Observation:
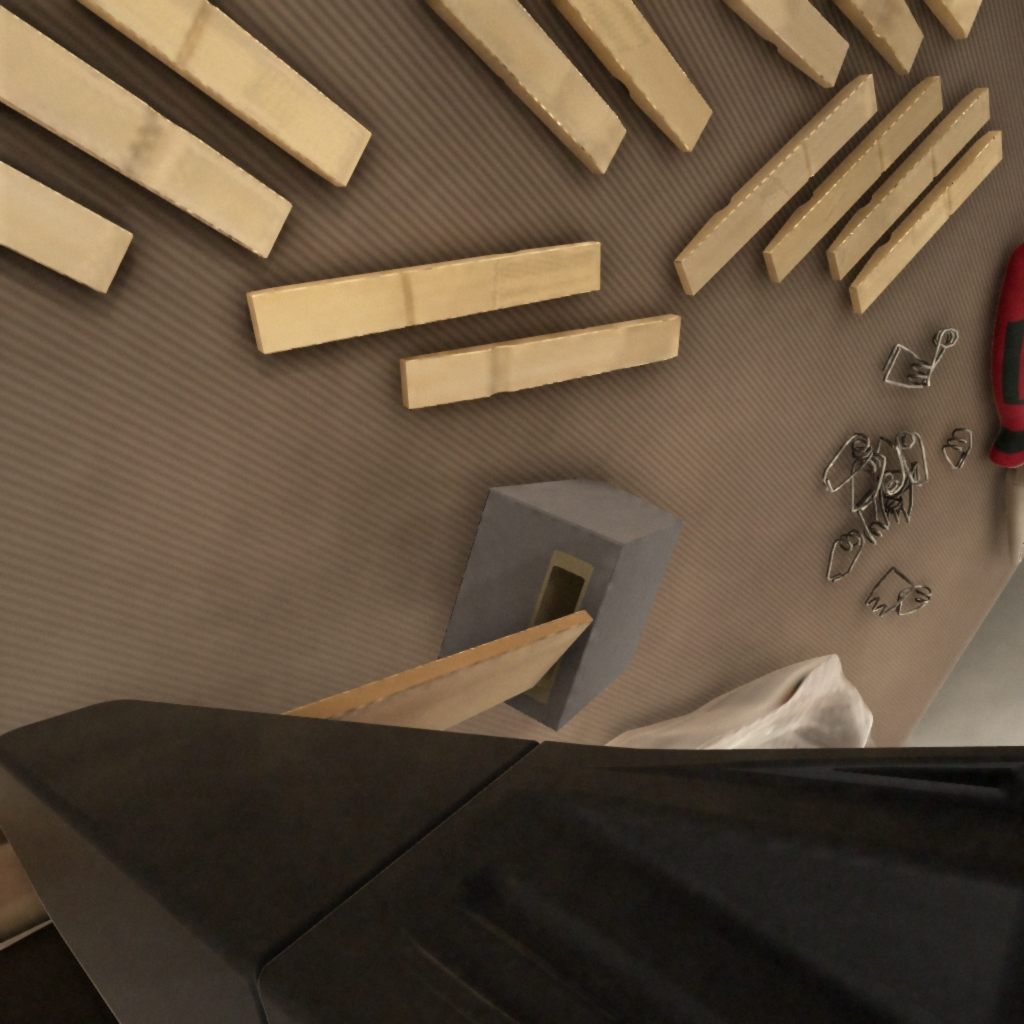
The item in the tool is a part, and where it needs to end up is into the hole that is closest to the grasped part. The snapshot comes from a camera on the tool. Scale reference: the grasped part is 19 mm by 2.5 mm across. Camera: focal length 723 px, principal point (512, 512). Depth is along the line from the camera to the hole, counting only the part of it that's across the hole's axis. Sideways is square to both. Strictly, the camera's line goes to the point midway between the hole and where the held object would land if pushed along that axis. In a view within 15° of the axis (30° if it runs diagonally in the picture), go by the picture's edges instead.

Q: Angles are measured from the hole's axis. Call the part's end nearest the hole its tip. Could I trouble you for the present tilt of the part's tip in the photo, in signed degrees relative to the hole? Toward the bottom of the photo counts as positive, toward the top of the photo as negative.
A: +5°
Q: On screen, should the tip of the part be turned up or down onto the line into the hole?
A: up
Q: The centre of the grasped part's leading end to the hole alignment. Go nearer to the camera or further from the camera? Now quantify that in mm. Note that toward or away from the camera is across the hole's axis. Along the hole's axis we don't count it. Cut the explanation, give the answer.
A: Further, 1 mm
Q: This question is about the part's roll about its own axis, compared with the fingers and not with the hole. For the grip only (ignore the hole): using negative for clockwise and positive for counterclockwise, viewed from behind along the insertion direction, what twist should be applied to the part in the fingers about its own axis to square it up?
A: 22°
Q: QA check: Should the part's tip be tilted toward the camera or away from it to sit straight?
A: The tip should be tilted 4° away from the camera.
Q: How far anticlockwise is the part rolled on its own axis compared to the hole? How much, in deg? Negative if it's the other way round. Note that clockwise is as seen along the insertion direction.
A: -21
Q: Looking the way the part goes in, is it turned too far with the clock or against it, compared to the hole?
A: With it
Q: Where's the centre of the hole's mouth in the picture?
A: (550, 627)
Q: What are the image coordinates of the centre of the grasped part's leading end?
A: (557, 649)
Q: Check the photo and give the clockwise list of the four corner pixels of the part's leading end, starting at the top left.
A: (584, 608), (594, 619), (532, 688), (523, 677)
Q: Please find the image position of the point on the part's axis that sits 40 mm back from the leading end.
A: (414, 709)
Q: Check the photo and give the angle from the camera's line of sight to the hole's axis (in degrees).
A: 27 degrees
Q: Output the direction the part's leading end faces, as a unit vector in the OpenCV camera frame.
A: [0.53, -0.04, 0.84]
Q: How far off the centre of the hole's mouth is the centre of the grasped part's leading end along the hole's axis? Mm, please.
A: 3 mm
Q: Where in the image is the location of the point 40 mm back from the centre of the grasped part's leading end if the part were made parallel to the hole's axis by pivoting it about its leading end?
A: (440, 724)
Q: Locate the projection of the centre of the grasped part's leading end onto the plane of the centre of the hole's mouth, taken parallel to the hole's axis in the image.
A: (565, 644)
